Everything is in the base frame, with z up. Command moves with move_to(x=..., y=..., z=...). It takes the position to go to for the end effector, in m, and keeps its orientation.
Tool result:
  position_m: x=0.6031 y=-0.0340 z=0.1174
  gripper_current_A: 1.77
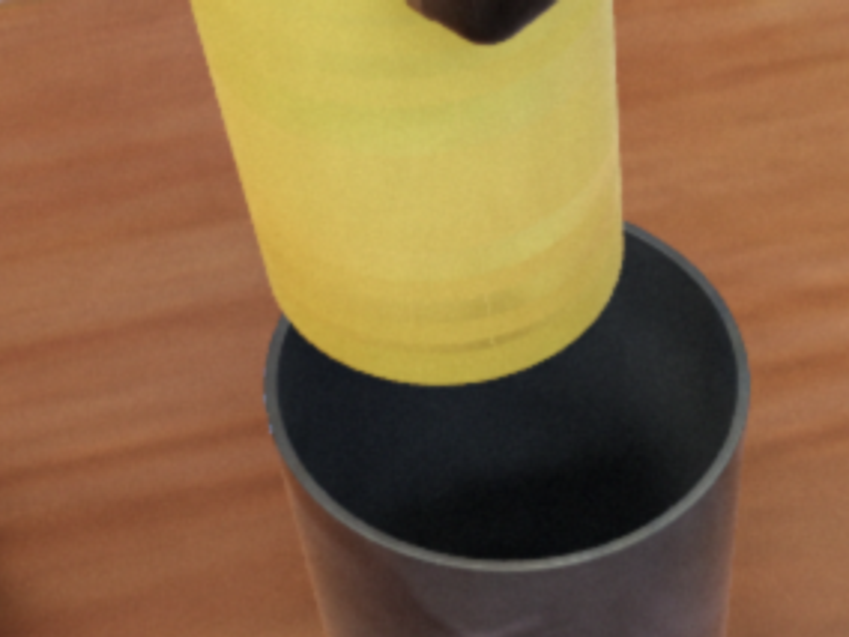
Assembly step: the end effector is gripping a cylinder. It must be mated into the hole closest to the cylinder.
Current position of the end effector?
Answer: x=0.6031 y=-0.0340 z=0.1174
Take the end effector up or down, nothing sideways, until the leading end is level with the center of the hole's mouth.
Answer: move_to(x=0.6031, y=-0.0340, z=0.1020)
